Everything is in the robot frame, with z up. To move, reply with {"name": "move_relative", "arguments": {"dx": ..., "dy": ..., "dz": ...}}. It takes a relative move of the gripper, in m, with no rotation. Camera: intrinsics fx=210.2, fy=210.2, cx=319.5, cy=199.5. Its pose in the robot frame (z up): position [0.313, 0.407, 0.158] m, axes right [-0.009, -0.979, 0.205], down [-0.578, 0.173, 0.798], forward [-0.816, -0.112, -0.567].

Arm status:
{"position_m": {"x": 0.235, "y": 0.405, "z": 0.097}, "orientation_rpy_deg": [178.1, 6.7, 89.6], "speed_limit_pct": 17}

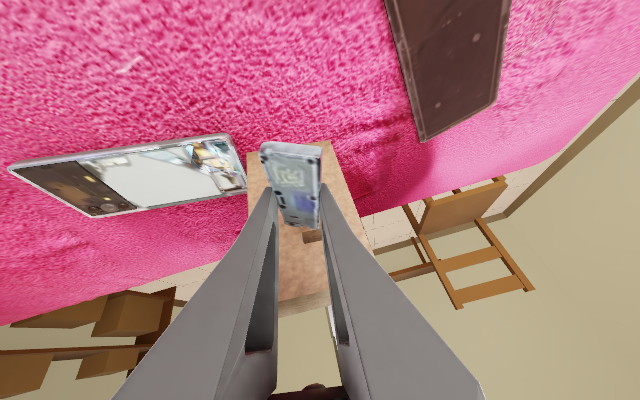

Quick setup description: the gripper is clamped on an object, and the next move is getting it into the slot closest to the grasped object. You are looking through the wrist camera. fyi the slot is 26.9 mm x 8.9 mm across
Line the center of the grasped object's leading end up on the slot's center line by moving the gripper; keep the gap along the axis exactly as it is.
{"name": "move_relative", "arguments": {"dx": 0.000, "dy": -0.011, "dz": 0.000}}

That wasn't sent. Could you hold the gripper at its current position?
{"name": "move_relative", "arguments": {"dx": 0.000, "dy": 0.000, "dz": 0.000}}
